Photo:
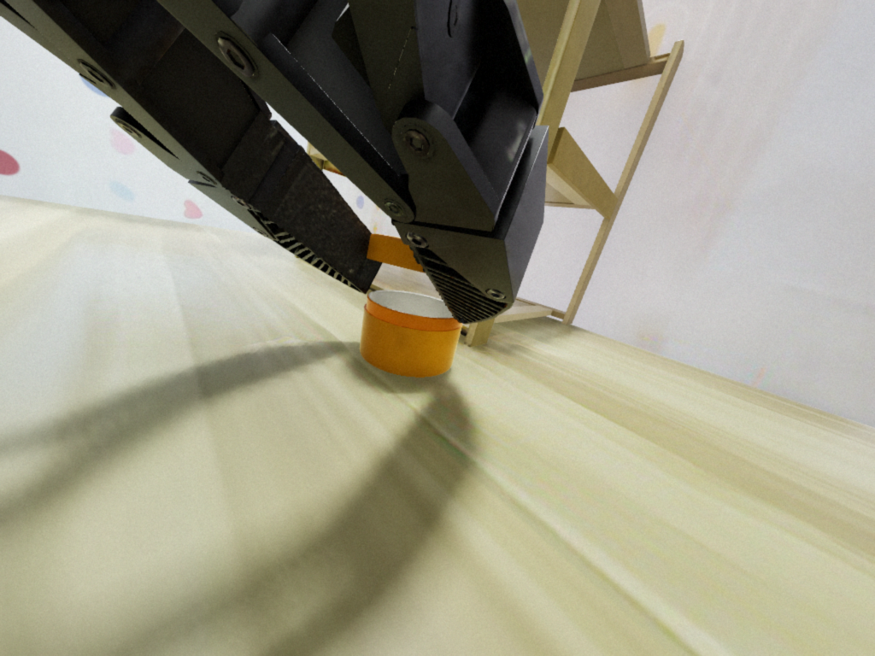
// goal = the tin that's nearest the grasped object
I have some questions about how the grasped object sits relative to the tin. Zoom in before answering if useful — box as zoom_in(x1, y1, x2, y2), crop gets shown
zoom_in(290, 200, 500, 410)
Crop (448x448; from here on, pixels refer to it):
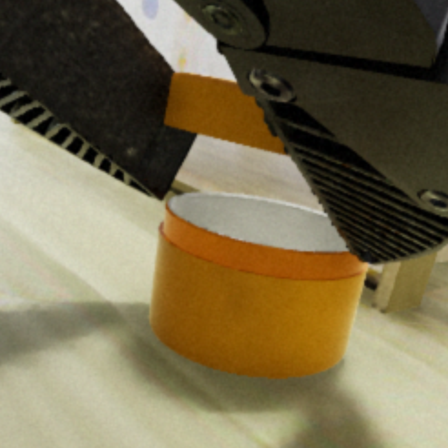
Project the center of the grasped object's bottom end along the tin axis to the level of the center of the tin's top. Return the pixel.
(265, 219)
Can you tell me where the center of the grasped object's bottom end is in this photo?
(277, 151)
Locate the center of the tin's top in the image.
(270, 218)
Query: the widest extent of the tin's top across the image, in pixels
207
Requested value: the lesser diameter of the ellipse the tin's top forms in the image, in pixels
48
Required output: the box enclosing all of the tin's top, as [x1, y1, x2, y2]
[166, 191, 370, 252]
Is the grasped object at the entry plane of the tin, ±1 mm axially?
No
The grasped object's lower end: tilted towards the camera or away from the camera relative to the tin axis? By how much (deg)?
5° towards
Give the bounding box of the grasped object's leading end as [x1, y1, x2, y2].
[164, 123, 387, 177]
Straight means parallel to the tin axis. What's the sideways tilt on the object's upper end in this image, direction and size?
Right, 2°
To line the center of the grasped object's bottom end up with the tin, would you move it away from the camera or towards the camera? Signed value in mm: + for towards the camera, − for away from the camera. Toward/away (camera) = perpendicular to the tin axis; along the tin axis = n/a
-1.8
